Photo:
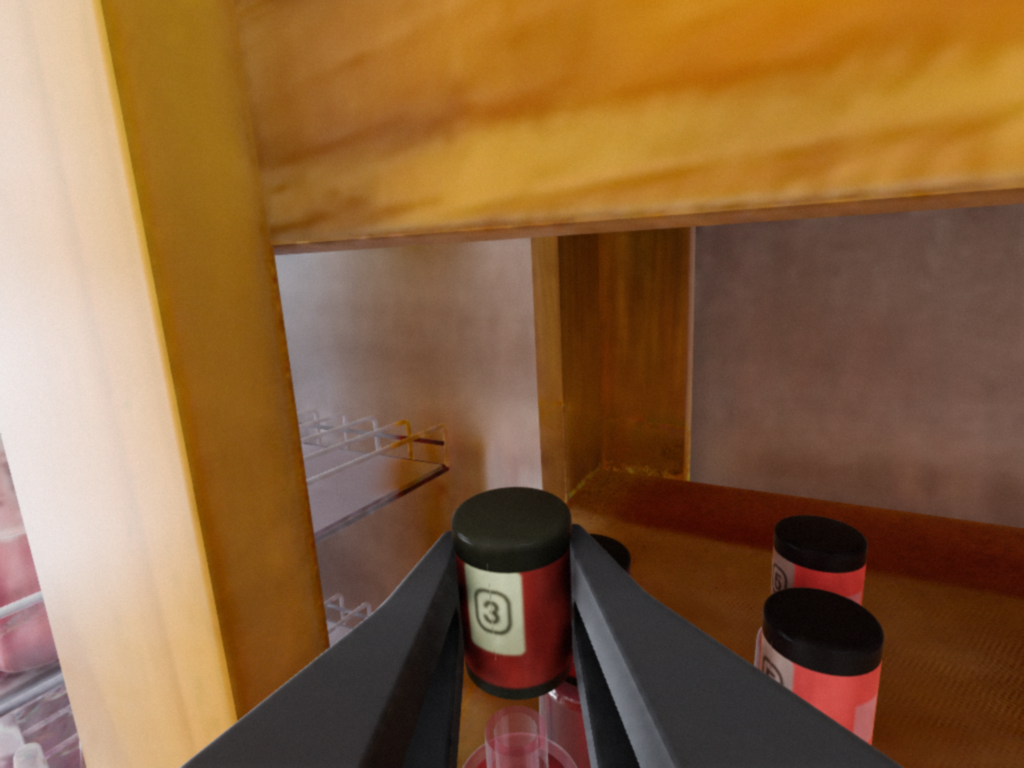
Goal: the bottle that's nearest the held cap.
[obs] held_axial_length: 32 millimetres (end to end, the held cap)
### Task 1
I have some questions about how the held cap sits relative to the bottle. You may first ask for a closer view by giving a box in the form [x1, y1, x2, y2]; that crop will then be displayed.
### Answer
[300, 398, 670, 768]
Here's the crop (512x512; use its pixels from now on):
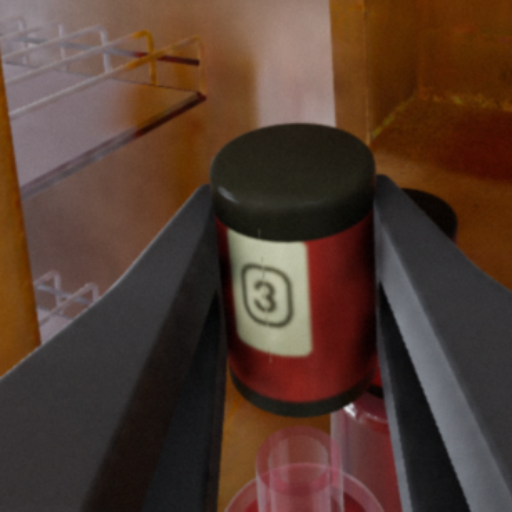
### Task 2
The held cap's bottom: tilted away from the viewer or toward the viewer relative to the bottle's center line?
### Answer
away
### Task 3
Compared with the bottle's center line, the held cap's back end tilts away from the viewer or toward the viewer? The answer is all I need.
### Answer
toward
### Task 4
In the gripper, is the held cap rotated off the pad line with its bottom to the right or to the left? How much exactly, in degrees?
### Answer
0°
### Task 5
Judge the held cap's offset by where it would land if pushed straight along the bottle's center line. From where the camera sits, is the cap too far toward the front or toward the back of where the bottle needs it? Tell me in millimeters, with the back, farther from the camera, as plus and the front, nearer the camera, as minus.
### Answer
-2 mm
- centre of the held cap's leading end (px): (303, 356)
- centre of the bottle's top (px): (298, 459)
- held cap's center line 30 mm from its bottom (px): (292, 169)
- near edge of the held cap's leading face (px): (307, 417)
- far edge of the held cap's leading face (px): (300, 305)
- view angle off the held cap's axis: 48°
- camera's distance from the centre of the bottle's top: 13.8 cm
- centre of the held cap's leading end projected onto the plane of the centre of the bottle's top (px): (309, 466)
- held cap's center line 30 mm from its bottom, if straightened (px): (293, 163)
